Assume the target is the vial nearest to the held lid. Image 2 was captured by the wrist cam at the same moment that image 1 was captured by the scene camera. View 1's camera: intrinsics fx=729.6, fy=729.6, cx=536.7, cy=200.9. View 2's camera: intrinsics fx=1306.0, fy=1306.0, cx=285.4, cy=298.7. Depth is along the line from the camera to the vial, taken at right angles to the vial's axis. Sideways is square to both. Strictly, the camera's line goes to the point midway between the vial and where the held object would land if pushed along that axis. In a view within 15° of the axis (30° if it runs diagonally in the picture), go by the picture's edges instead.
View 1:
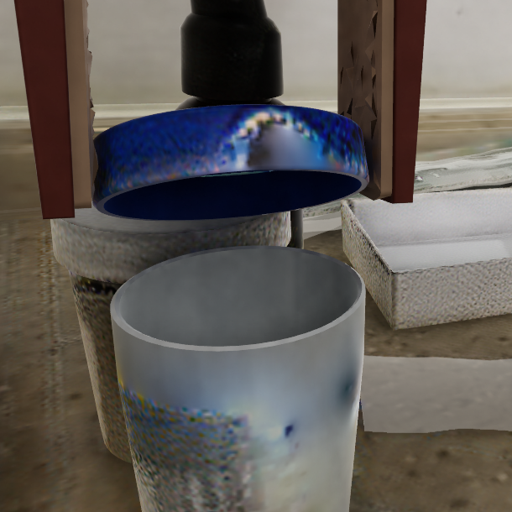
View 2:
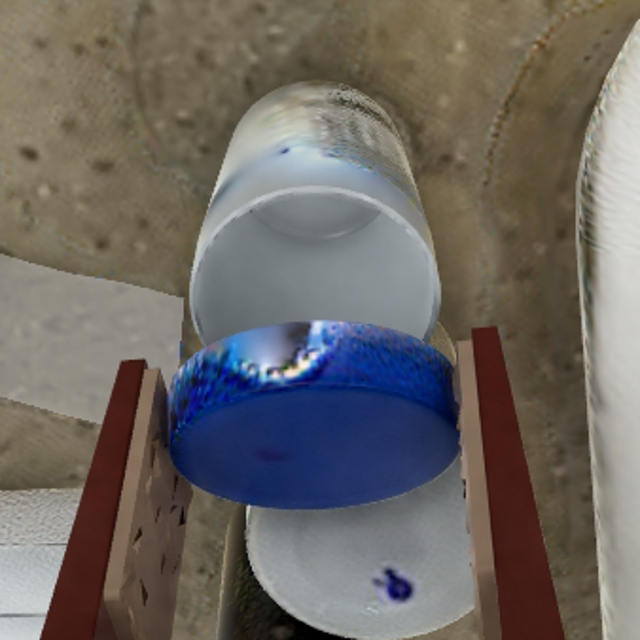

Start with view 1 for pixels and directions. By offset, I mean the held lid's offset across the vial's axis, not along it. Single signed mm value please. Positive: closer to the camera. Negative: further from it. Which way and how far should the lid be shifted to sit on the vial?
7.5
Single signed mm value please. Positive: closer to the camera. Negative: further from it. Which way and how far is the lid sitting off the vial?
-7.5
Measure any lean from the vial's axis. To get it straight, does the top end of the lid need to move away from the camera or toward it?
Toward
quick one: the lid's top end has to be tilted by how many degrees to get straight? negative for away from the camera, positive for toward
+29°
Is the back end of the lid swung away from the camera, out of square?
Yes
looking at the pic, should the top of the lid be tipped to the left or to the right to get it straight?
right
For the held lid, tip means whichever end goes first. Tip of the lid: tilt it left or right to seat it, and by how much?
Left by 4°
